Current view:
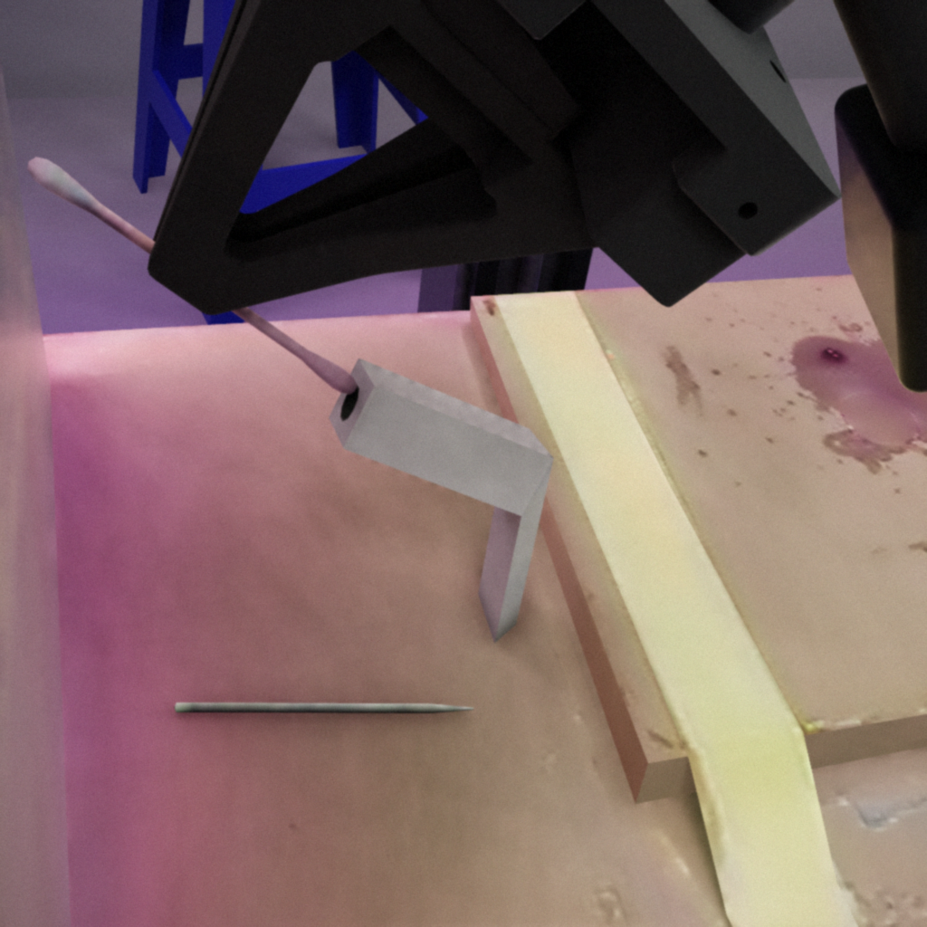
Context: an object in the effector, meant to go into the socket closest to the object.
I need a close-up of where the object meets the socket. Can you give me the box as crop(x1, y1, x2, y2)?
crop(190, 270, 400, 480)
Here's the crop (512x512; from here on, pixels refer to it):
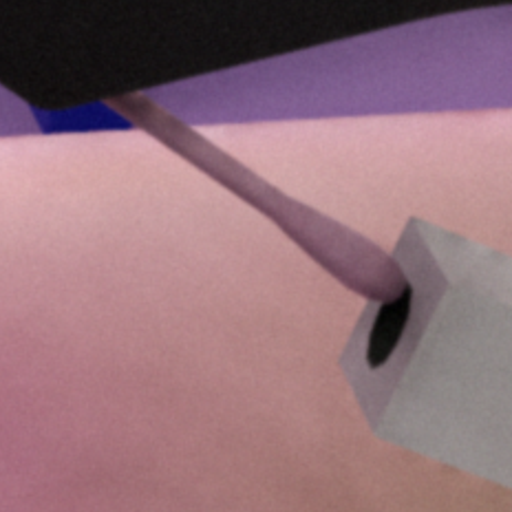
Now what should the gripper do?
Swing the object's rear end 12° toward the bottom of the picture and 10° away from the viewer, pivoting on its leading end. Shift the object 2.6 mm toward the bottom of the picture and 1.7 mm away from the viewer. Then push it straight in.
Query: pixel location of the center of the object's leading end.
[401, 293]
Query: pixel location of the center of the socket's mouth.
[389, 324]
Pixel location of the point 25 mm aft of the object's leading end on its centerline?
[159, 121]
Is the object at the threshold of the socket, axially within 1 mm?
yes
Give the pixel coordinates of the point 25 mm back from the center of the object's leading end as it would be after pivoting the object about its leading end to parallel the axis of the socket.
[110, 176]
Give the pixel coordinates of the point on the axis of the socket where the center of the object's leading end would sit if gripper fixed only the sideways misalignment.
[382, 321]
